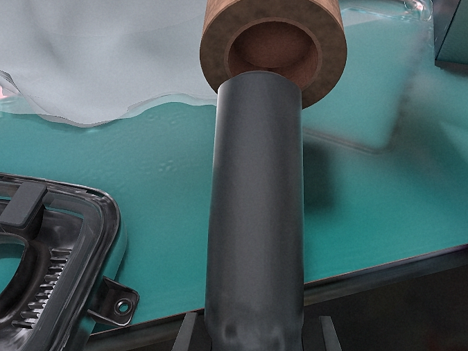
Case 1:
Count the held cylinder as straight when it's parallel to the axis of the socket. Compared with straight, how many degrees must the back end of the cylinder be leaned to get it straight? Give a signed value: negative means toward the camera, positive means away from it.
-23°

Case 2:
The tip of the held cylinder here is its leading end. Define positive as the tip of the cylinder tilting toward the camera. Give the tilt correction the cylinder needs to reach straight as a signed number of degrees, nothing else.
-23

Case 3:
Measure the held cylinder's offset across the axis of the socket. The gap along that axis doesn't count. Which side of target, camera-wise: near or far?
Near.

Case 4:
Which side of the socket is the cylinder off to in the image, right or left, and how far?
Left, 6.1 mm

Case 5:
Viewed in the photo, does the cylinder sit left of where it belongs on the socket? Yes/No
Yes

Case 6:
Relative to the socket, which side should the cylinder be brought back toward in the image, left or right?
Right
